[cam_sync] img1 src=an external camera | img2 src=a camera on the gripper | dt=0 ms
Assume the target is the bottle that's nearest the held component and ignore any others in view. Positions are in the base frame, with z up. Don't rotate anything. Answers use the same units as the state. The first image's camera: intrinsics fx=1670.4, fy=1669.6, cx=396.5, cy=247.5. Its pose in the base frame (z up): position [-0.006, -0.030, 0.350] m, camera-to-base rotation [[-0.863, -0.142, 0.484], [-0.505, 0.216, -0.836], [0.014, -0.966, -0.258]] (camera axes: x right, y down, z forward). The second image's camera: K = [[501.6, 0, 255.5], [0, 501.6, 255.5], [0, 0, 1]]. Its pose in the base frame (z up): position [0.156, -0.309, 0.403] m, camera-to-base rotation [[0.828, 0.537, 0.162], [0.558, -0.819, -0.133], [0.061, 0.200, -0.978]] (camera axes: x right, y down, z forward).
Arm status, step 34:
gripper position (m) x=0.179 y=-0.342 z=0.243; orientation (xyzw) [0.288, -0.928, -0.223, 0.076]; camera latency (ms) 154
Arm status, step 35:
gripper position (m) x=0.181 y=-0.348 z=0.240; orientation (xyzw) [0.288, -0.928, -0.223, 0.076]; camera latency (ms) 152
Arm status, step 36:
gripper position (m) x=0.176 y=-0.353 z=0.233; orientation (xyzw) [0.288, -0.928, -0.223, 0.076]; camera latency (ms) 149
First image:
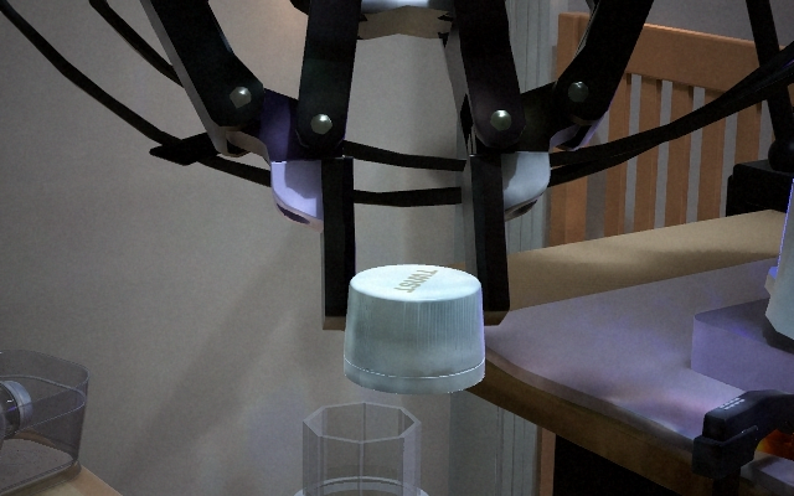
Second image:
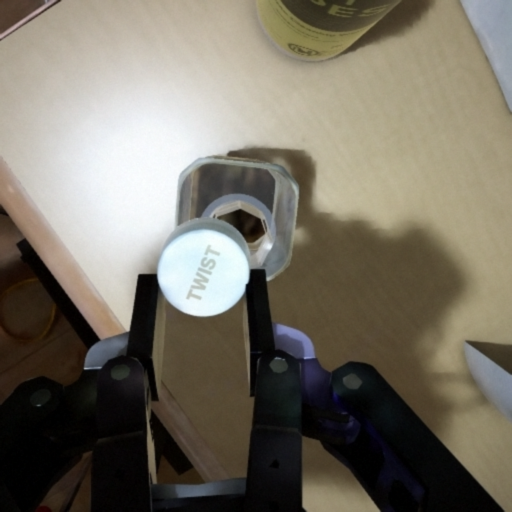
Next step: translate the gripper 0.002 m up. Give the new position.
x=0.176 y=-0.353 z=0.235
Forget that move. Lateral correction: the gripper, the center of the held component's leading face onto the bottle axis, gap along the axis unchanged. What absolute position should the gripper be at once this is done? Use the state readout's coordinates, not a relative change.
x=0.183 y=-0.342 z=0.233
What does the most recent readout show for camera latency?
149 ms
